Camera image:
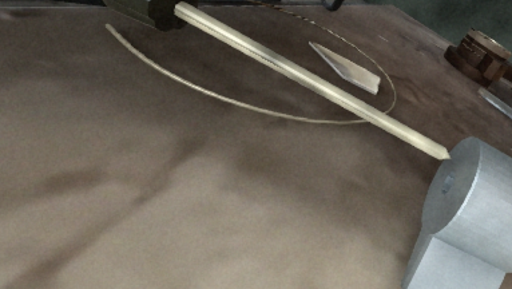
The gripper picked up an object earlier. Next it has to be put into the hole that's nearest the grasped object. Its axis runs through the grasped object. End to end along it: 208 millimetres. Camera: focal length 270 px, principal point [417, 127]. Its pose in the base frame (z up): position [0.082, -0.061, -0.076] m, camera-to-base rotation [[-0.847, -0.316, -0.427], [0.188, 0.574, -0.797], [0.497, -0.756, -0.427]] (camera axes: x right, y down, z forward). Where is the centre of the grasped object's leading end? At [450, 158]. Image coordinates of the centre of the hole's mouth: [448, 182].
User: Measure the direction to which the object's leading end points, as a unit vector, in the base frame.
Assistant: [-0.95, 0.30, -0.01]
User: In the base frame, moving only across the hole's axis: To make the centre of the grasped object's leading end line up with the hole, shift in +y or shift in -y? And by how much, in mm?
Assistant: 3.1 mm +y
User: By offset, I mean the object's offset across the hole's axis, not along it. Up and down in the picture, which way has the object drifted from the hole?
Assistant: Up
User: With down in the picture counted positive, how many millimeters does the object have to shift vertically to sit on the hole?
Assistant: 6.6 mm
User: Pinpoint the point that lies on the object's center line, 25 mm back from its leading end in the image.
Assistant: [375, 116]
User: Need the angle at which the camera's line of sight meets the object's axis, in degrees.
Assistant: 70.8
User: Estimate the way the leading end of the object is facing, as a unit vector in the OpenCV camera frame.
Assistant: [0.86, 0.48, 0.17]
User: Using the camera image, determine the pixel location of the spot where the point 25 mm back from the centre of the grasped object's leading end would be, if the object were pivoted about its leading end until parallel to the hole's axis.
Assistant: [375, 117]
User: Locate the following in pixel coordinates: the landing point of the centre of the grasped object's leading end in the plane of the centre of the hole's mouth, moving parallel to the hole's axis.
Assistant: [458, 162]
